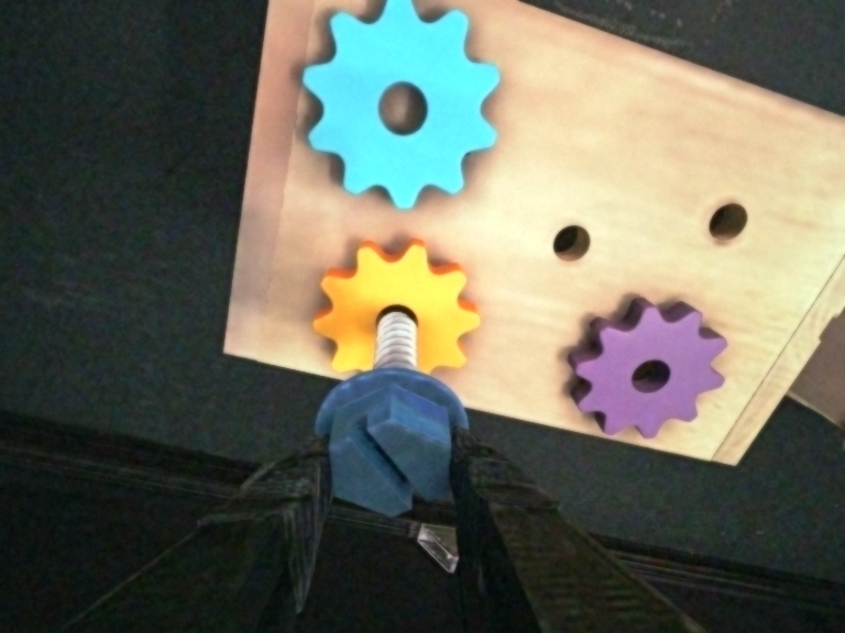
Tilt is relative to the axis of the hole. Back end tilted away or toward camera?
away

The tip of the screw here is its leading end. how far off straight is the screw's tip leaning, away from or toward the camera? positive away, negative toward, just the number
-6°

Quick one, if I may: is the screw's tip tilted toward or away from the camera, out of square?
Toward
